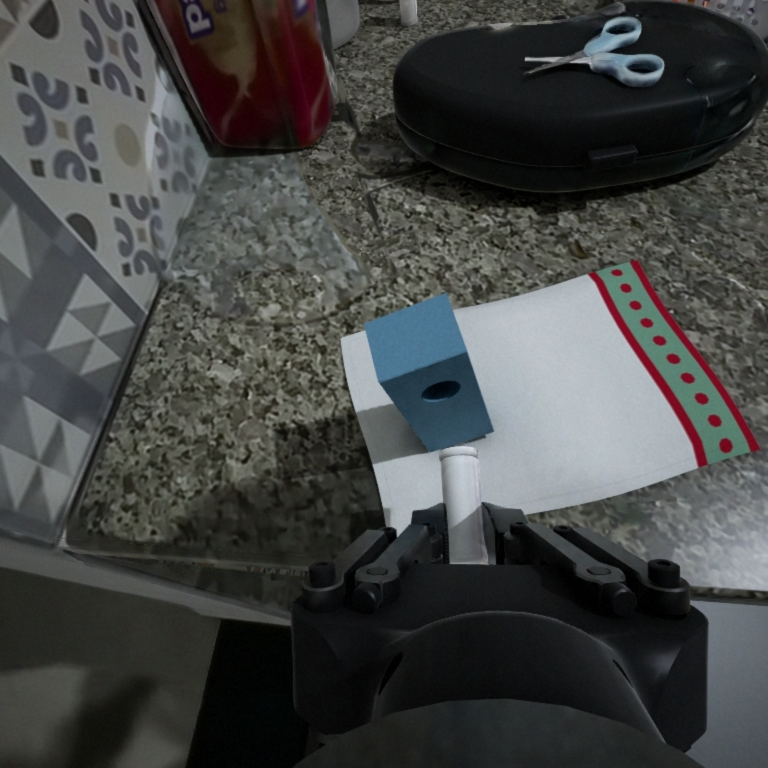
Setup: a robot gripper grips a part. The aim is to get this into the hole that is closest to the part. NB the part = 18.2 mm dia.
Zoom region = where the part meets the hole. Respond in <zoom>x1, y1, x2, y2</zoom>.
<zoom>350, 310, 660, 620</zoom>
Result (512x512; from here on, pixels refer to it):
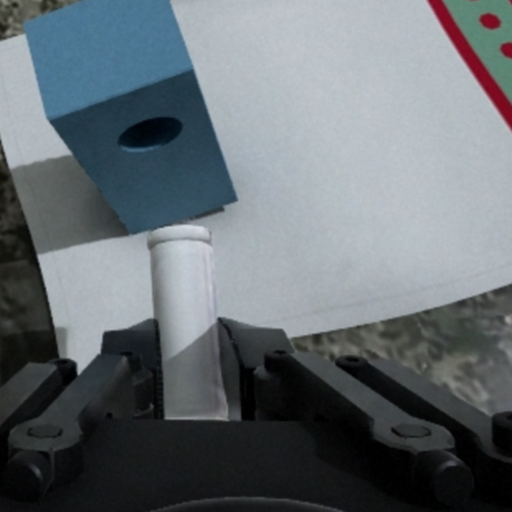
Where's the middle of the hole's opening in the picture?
(150, 134)
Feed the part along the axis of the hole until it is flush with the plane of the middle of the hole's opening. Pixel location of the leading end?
(151, 144)
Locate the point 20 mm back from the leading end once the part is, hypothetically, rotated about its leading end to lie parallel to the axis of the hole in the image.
(201, 302)
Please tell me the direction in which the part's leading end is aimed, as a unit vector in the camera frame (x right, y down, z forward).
[-0.01, -0.91, 0.42]
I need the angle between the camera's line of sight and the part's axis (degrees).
73.2 deg
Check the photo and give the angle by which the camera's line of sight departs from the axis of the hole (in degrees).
63.2 deg
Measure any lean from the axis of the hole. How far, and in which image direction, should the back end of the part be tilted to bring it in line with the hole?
12.5° to the right
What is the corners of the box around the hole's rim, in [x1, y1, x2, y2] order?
[117, 116, 182, 152]
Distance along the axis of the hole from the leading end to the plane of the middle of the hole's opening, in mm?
29.1 mm
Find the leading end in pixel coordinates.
(179, 234)
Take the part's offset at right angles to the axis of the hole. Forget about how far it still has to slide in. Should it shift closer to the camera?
Yes
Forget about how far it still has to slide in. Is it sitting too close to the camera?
No
